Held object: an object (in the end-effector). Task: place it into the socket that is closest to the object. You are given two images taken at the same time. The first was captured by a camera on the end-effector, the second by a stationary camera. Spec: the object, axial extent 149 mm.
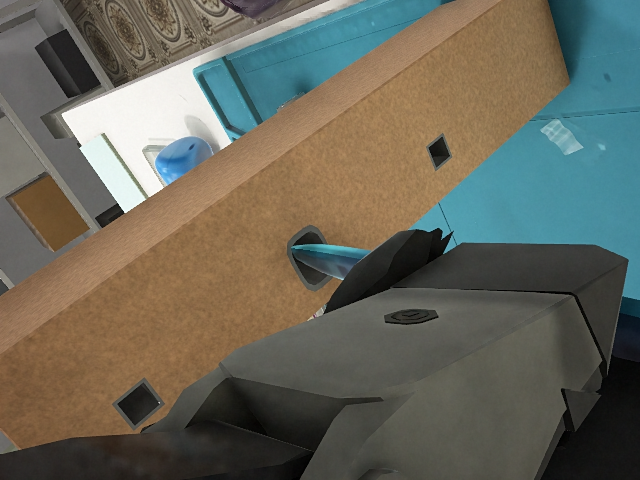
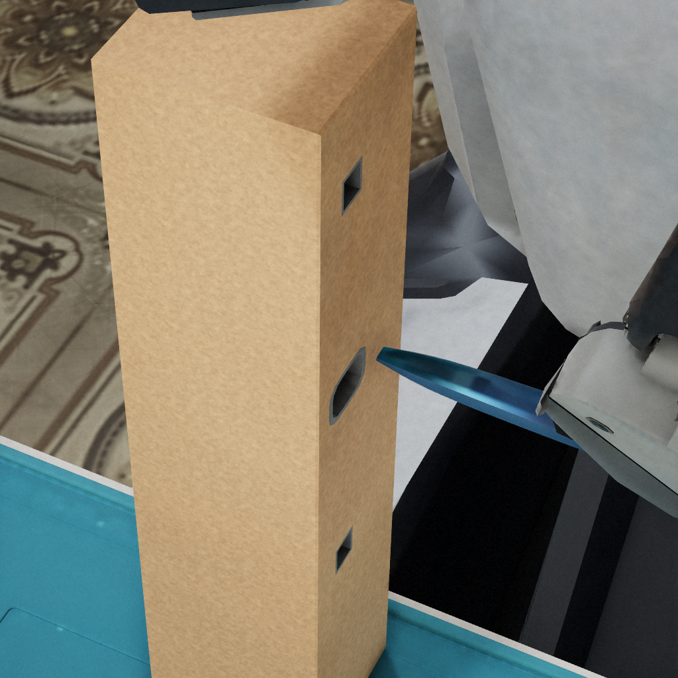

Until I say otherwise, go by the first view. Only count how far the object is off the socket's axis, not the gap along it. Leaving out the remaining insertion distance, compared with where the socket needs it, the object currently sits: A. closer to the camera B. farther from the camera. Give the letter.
A
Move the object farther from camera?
Yes
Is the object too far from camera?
No
